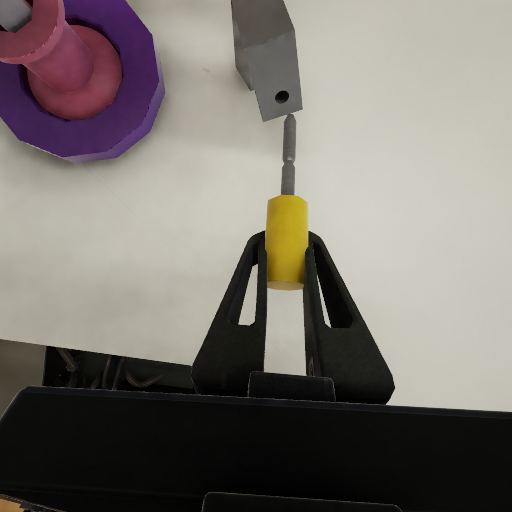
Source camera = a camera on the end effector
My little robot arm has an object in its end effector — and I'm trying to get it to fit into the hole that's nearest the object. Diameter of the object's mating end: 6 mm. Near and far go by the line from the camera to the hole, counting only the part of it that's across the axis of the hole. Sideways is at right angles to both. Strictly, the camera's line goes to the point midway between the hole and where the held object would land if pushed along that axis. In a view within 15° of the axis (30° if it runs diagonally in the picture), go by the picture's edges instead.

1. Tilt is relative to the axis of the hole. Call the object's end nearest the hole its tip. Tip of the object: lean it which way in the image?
Left
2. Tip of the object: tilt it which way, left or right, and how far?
15° to the left
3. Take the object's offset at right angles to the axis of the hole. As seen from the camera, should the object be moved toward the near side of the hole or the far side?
near
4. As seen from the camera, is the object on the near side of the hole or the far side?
far
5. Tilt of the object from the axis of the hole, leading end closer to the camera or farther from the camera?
closer
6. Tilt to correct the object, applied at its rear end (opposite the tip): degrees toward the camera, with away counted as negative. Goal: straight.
2°
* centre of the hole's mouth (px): (282, 97)
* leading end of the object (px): (290, 115)
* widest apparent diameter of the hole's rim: 15 px
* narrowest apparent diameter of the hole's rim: 12 px
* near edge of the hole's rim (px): (280, 91)
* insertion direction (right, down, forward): [-0.17, -0.90, 0.41]
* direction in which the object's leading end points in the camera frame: [0.07, -0.95, 0.30]
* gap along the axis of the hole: 11.5 mm
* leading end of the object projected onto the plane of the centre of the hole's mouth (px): (285, 99)
